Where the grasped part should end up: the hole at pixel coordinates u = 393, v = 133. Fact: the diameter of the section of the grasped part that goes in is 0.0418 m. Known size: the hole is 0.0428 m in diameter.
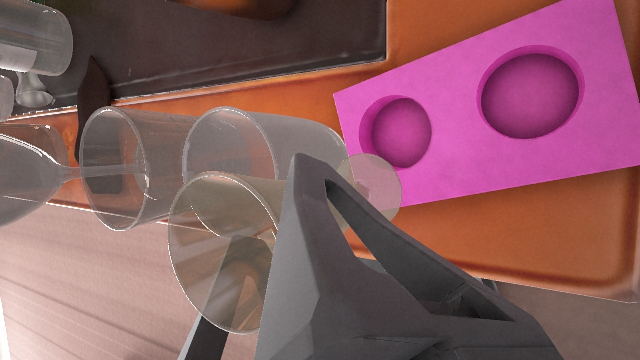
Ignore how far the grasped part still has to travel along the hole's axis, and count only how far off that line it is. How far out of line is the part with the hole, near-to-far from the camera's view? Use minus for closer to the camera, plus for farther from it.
+15 mm
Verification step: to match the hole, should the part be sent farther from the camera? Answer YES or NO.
NO
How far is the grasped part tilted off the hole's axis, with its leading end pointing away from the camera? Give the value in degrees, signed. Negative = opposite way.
0
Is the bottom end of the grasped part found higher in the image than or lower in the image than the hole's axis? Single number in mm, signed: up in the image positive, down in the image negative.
-29
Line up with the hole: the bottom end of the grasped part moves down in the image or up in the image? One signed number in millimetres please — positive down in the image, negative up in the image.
-29
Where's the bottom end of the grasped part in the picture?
x=365, y=191
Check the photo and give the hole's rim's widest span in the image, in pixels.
77
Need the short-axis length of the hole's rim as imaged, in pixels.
72
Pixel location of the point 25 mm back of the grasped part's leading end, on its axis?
x=344, y=199
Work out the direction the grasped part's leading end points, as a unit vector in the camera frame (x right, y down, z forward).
[0.52, -0.12, 0.85]
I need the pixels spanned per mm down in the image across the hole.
1.8
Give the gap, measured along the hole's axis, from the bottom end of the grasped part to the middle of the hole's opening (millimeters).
19
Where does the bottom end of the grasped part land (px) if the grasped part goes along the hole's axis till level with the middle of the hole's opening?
x=378, y=186
